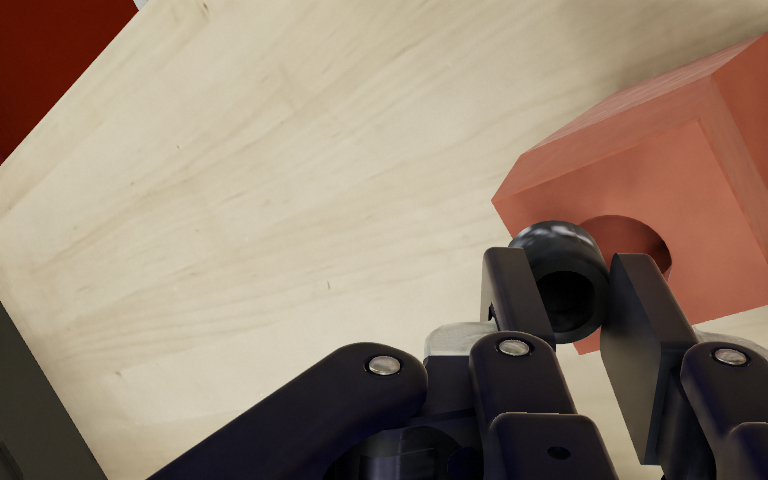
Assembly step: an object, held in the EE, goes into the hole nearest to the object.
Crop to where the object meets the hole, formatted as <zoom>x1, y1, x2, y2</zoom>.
<zoom>340, 90, 700, 450</zoom>
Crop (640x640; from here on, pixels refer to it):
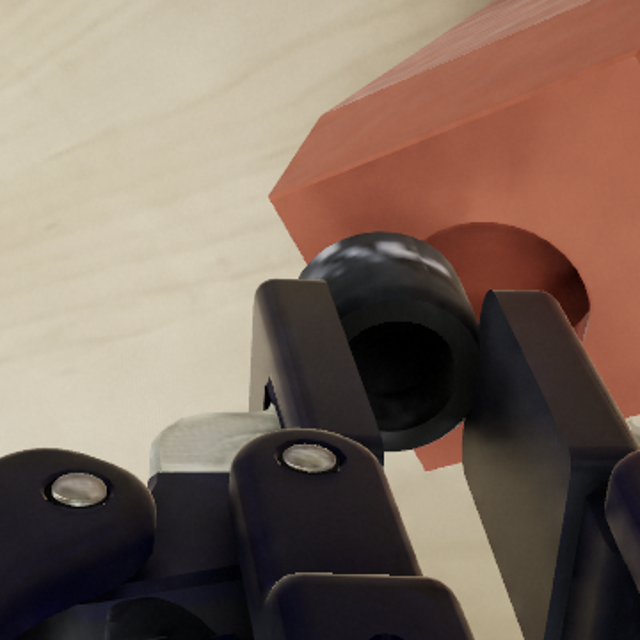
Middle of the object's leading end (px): (375, 312)
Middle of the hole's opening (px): (489, 307)
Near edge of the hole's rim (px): (523, 228)
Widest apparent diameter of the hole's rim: 200 px
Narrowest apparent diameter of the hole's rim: 164 px
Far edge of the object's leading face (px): (351, 388)
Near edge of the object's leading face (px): (401, 232)
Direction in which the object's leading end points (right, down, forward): [0.05, -0.39, 0.92]
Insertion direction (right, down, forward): [0.38, -0.47, 0.80]
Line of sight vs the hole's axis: 31 deg
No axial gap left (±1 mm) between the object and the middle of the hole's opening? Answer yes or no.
No
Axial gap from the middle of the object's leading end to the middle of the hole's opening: 13.4 mm
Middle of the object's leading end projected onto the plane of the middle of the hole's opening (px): (400, 258)
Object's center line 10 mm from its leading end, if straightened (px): (354, 356)
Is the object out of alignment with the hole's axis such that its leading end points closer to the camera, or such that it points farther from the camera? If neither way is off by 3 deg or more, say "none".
Farther
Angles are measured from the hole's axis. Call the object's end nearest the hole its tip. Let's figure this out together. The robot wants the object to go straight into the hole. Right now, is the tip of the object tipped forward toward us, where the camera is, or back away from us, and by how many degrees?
Back away from us, 12 degrees.
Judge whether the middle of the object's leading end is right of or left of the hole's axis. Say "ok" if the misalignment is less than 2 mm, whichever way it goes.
Left
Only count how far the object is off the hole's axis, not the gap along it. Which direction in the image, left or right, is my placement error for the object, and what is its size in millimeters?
Left, 12.1 mm
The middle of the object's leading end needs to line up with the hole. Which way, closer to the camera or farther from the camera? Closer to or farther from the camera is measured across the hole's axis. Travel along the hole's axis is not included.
Farther
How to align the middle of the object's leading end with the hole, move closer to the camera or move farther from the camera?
Farther
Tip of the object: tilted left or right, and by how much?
Left by 17°
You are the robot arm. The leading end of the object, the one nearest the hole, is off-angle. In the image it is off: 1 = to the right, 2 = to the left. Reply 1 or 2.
2
